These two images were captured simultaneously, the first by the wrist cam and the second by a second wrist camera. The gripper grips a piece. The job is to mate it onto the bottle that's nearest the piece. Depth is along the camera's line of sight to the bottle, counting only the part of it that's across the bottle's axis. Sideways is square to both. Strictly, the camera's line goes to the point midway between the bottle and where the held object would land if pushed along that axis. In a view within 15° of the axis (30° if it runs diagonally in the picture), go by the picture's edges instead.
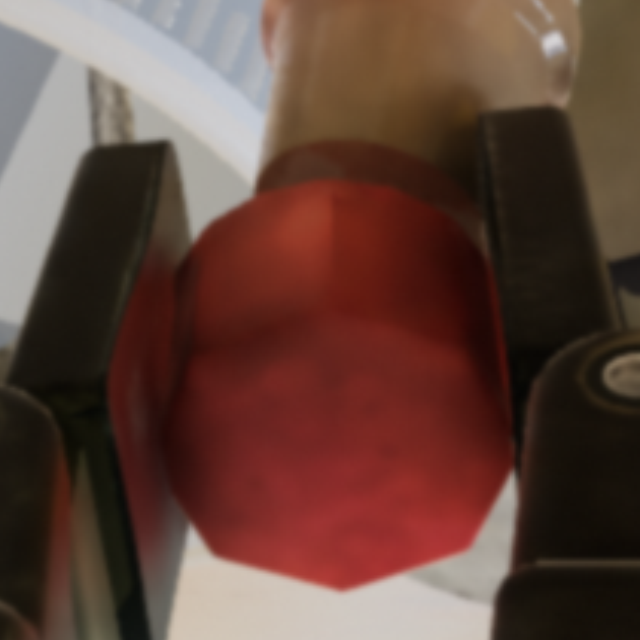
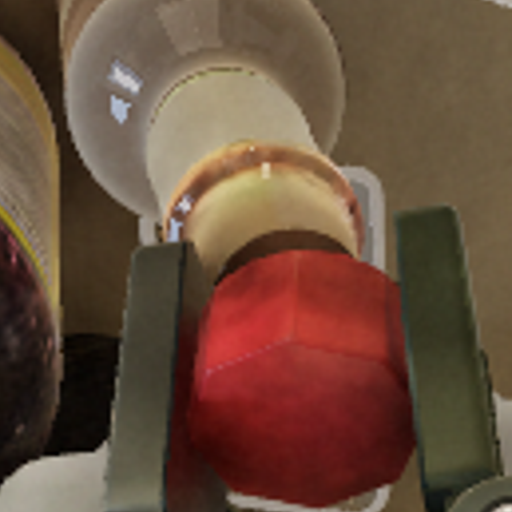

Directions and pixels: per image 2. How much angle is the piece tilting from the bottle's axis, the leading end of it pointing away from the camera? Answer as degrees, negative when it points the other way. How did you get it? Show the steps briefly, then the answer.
Leading end at (309, 337)
10 mm back along its center line: (307, 400)
If it were straight, that would be at (327, 379)
The difference has a component of 14.2 px away from the camera
At about 8.21 px/mm, that's 14.2 / 8.21 = 1.7 mm
Its rear end leans asin(1.7 / 10) = 10° that way, so its leading end points towards the camera
So: -10
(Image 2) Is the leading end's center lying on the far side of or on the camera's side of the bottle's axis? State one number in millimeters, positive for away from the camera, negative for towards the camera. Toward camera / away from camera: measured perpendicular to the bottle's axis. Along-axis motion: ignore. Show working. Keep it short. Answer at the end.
Image 2: leading end at (309, 337), bottle at (289, 299)
Image 1: leading end at (334, 318), bottle at (368, 222)
Let g be the gap along the axis, d the offset away from image 2's camera, and s the offset to the right in image 2
s ≈ 0.4 mm
In image 2 it looks 4.7 mm out along the axis: 0.45 g + 0.89 d = 4.7
In image 1 it looks 7.4 mm out along the axis: 0.78 g - 0.56 d + 0.27 s = 7.4
Solving: g = 9.6 mm, d = 0.4 mm
So: +0.4
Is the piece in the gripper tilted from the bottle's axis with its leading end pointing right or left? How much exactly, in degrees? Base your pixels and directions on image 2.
Right, 16°
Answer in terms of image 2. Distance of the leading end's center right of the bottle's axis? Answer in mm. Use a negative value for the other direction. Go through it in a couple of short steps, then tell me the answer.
Leading end at (309, 337), bottle at (289, 299)
Gap along the axis ≈ 9.6 mm
Pushed straight on, it lands at (293, 301)
Its miss has a component of 3.3 px right
Scale that way ≈ 8.64 px/mm
Offset = 3.3 / 8.64 = 0.4 mm
So: +0.4
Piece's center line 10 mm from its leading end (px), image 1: (334, 412)
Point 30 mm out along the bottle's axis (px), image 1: (273, 567)
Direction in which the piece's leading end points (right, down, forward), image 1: [0.04, -0.50, 0.86]
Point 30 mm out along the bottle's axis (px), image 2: (343, 426)
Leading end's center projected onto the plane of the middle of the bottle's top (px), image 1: (362, 218)
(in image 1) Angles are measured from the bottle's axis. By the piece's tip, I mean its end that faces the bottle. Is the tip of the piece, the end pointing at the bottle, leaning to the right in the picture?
No
